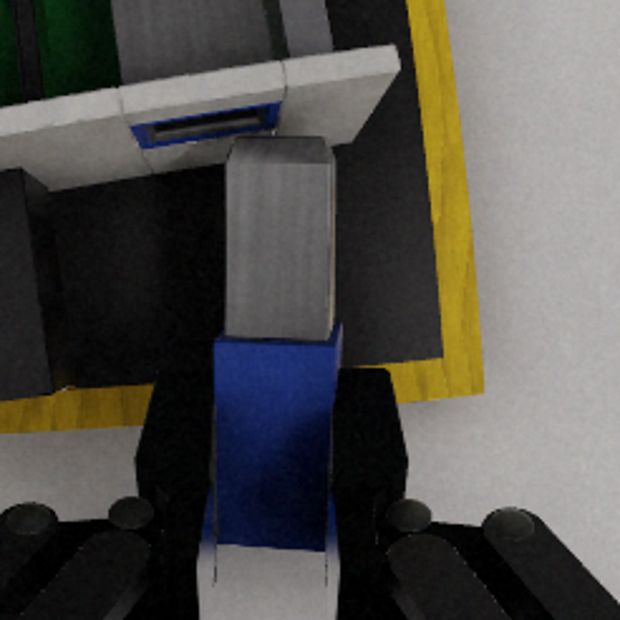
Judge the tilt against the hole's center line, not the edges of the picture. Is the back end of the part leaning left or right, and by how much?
Left, 10°

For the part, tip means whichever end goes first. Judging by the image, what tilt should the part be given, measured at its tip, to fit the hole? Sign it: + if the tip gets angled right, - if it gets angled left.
-10°

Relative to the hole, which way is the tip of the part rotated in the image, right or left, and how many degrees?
Right, 10 degrees

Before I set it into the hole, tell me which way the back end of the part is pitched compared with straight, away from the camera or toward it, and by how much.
Away from the camera by 13°

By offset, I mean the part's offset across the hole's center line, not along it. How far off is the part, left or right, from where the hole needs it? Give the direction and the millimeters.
8.4 mm right
